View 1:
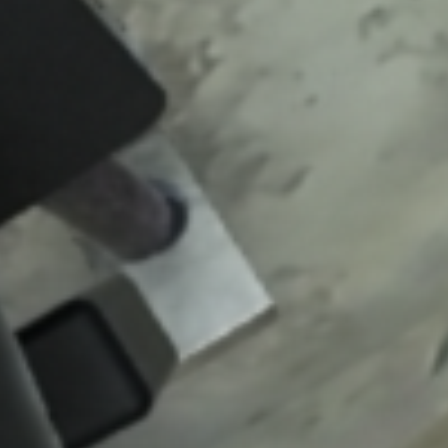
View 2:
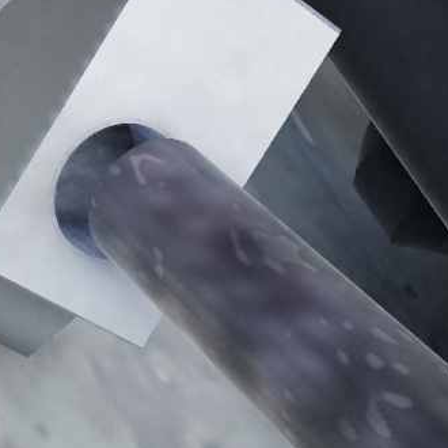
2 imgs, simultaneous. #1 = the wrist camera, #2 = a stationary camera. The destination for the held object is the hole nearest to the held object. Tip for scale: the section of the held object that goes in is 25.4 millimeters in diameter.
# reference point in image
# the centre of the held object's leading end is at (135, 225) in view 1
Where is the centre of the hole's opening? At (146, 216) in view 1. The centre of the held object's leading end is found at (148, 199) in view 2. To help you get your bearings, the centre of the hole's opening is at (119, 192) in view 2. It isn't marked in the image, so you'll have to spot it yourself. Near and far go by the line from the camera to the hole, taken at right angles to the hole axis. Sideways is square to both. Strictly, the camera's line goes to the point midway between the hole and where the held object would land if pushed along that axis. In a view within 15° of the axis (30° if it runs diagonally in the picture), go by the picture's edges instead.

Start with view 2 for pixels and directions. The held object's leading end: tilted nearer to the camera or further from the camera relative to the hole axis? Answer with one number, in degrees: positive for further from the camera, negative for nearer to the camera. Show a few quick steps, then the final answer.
Leading end at (148, 199)
50 mm back along its center line: (301, 344)
If it were straight, that would be at (294, 301)
The difference has a component of 33.1 px further from the camera
At about 4.78 px/mm, that's 33.1 / 4.78 = 6.9 mm
Its rear end leans asin(6.9 / 50) = 8° that way, so its leading end points nearer to the camera
Answer: -8
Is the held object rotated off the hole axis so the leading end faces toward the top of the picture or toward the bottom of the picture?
up
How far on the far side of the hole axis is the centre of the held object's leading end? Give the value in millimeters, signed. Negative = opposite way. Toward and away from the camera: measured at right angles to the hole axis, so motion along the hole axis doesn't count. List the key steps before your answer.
View 2: leading end at (148, 199), hole at (119, 192)
View 1: leading end at (135, 225), hole at (146, 216)
Let g be the gap along the axis, d the offset away from view 2's camera, and s the offset downward in view 2
s ≈ -1.9 mm
In view 2 it looks 5.1 mm out along the axis: 0.54 g + 0.84 d + 0.01 s = 5.1
In view 1 it looks -4.7 mm across the axis (right is positive): -0.99 d + 0.11 s = -4.7
Solving: g = 2.4 mm, d = 4.5 mm
Answer: 4.5
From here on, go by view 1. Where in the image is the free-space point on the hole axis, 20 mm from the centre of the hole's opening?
(134, 197)
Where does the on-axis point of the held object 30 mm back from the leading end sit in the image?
(98, 195)
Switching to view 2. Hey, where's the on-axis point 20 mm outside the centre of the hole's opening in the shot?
(170, 228)
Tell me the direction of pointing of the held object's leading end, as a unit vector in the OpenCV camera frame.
[-0.46, -0.52, 0.72]
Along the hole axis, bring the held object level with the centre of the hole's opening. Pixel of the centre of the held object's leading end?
(142, 195)
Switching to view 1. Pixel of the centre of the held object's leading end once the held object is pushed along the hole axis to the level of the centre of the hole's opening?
(136, 227)
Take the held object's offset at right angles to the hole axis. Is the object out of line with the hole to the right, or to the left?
left
